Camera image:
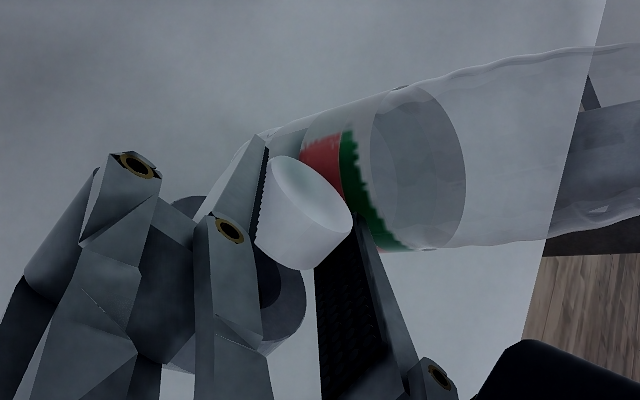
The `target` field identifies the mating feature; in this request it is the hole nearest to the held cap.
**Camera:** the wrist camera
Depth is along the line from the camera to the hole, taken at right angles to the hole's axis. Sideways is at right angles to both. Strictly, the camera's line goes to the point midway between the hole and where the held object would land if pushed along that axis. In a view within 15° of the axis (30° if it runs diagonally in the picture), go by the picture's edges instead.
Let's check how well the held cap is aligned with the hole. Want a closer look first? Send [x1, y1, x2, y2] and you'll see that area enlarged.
[150, 160, 350, 360]
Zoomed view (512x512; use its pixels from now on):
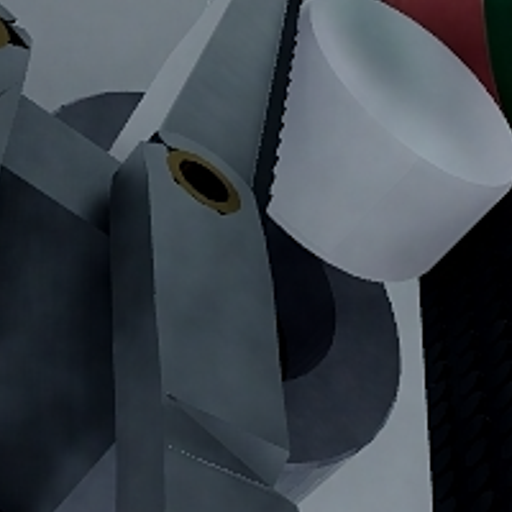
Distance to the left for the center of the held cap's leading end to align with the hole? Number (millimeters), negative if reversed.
2.1
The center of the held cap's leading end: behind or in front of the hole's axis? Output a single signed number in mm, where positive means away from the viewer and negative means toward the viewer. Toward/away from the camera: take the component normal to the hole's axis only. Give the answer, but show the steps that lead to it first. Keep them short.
Leading end at (324, 184), hole at (225, 263)
Gap along the axis ≈ 20.9 mm
Pushed straight in, it lands at (230, 281)
Its miss has a component of 9.5 px toward the viewer
Scale that way ≈ 4.7 px/mm
Offset = 9.5 / 4.7 = 2.0 mm
Answer: -2.0
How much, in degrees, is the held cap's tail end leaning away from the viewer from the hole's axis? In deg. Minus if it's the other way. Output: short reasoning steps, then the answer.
Leading end at (324, 184)
10 mm back along its center line: (374, 131)
If it were straight, that would be at (373, 134)
The difference has a component of 3.4 px away from the viewer
At about 4.02 px/mm, that's 3.4 / 4.02 = 0.8 mm
Its tail end leans asin(0.8 / 10) = 5° that way, so its leading end points toward the viewer
Answer: 5
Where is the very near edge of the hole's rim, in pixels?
(159, 329)
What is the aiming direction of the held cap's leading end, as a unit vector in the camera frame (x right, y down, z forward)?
[-0.64, 0.67, 0.37]
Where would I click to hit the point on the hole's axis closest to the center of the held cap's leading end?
(318, 167)
